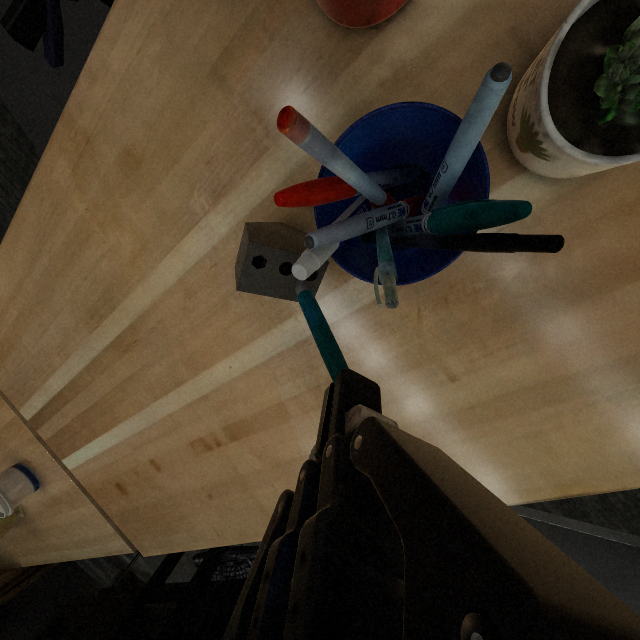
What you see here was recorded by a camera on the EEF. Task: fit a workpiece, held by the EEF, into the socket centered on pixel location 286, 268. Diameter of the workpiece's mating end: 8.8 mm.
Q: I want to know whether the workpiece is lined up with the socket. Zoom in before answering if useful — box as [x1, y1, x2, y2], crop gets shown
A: [240, 230, 340, 330]
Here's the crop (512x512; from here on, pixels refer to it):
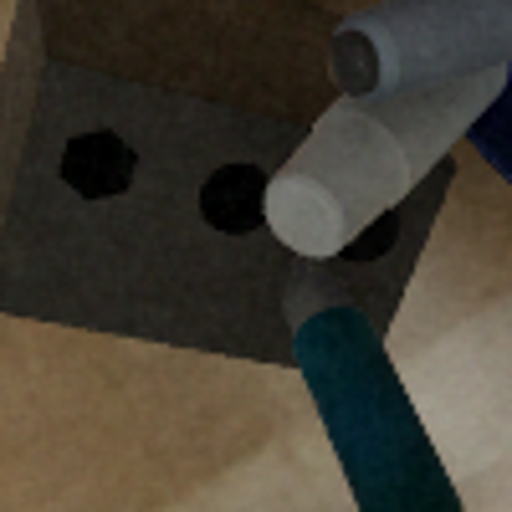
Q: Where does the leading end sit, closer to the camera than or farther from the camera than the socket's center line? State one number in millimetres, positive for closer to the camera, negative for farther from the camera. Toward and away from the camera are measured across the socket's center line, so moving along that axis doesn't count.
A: -5.7
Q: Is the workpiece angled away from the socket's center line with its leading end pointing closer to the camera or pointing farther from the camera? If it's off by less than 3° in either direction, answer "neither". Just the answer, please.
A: closer
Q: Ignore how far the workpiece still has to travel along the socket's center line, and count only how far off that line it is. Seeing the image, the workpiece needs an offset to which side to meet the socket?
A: The left
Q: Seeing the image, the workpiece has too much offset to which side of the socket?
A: The right
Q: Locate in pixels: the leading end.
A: (296, 258)
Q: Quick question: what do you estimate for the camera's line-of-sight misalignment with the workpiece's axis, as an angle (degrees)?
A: 45°
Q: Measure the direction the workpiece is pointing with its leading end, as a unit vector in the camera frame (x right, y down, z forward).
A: [-0.35, -0.74, 0.58]
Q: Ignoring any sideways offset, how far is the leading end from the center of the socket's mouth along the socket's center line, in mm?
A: 10.5 mm
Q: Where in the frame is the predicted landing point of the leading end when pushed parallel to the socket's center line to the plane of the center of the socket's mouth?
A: (280, 221)
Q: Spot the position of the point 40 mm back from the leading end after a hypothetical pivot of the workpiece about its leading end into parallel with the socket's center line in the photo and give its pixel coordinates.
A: (375, 434)
